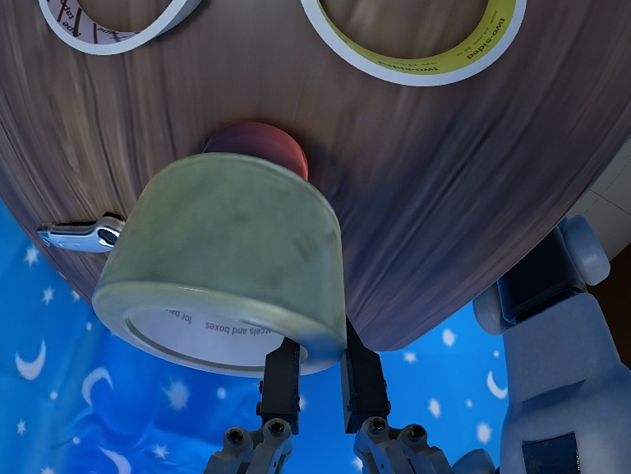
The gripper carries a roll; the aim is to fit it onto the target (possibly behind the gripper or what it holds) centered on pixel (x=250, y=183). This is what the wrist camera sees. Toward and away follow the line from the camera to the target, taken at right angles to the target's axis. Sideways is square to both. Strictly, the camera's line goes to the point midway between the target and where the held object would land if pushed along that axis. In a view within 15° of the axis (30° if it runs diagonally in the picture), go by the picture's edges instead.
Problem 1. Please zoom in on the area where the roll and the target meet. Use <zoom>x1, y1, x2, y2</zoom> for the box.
<zoom>110, 70, 480, 440</zoom>
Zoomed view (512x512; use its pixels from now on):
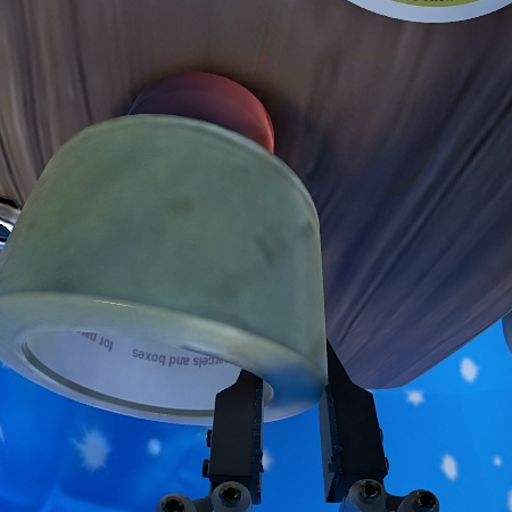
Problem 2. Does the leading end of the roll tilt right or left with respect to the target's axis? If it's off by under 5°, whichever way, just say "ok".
ok
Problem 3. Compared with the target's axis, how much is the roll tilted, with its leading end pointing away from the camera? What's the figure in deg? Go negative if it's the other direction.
1.8
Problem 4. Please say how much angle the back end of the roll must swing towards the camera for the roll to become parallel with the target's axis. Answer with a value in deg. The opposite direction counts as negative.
-1.8
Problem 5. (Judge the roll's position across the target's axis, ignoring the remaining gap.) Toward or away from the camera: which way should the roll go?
Toward the camera
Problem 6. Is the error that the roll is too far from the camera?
Yes
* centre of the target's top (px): [193, 157]
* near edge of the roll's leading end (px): [205, 118]
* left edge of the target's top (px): [119, 138]
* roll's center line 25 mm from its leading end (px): [163, 285]
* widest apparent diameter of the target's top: 153 px
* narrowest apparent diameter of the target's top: 113 px
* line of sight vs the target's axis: 43.1°
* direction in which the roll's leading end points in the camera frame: [0.01, -0.77, 0.64]
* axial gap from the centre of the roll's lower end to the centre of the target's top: 32.4 mm
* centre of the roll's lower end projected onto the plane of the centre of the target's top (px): [189, 176]
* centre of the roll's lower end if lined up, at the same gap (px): [178, 213]
